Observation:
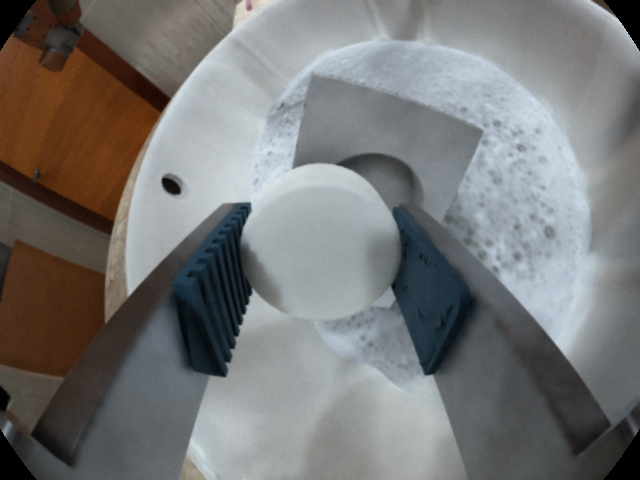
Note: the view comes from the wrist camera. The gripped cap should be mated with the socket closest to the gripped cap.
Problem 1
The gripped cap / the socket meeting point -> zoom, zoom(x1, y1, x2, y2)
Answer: zoom(150, 30, 490, 370)
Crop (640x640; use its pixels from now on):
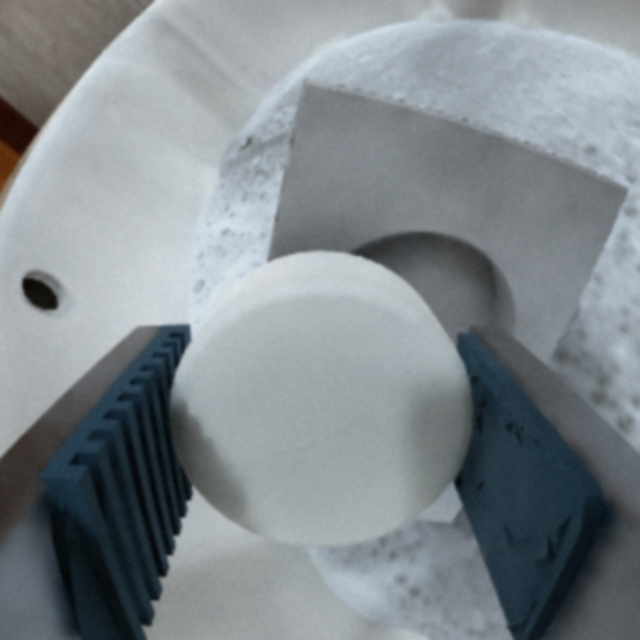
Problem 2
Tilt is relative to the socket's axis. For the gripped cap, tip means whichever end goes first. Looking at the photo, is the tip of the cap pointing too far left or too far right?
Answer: It's pointing too far left.
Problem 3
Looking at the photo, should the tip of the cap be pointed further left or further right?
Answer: It should be pointed further right.
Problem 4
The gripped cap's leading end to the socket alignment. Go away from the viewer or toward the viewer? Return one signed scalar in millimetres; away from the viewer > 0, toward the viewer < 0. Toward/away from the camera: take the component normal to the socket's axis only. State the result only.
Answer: 4.3
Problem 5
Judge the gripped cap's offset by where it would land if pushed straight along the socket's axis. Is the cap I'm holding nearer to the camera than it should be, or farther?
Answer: It's nearer than it should be.
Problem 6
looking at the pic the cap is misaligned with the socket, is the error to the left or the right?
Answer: to the left
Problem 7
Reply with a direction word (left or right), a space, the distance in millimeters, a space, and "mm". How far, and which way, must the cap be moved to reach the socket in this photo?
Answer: right 17.3 mm
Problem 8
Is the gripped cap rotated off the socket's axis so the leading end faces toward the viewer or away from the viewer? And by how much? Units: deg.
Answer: away, 12°
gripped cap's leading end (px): [321, 373]
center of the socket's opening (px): [413, 333]
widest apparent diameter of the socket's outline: 212 px
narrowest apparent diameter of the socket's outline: 181 px
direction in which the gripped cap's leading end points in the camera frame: [0.00, -0.43, 0.90]
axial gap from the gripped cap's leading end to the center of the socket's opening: 15.0 mm
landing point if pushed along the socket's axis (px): [321, 328]
